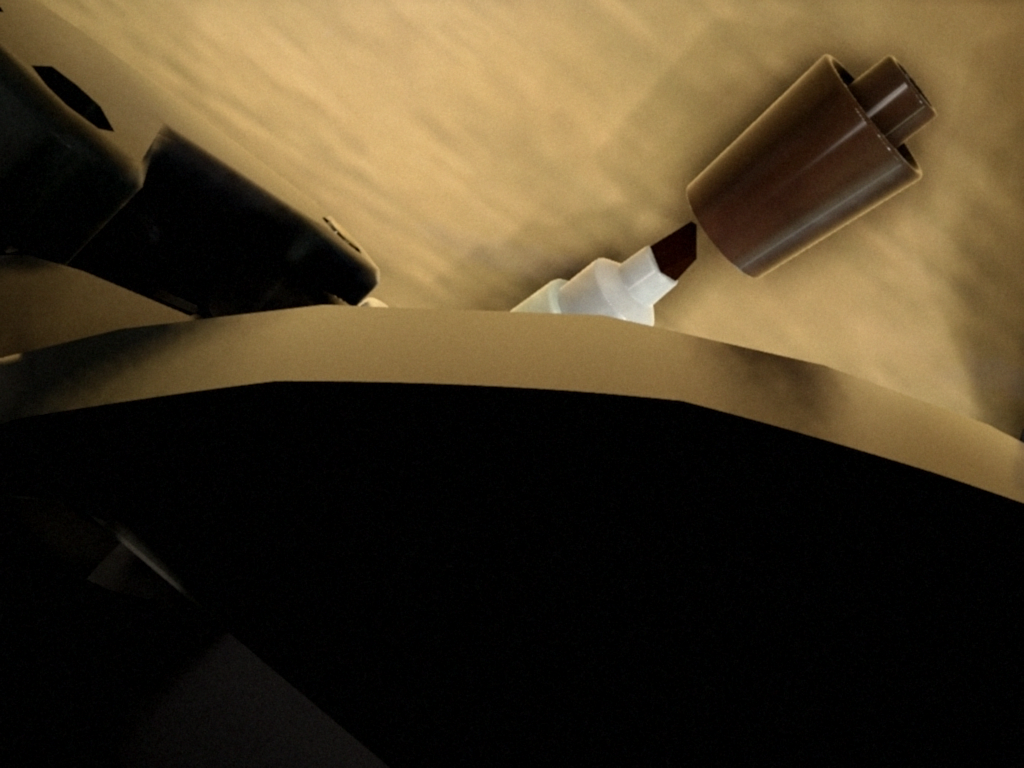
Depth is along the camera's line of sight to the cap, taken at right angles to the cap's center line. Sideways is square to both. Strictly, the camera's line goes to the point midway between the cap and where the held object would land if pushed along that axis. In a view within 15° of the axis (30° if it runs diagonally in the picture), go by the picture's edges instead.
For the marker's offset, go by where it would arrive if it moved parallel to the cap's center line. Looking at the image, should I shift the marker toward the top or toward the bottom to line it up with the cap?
Shift it toward the bottom of the image.

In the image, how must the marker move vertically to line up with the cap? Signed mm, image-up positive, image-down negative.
-2 mm

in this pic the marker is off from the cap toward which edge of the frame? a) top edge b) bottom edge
a
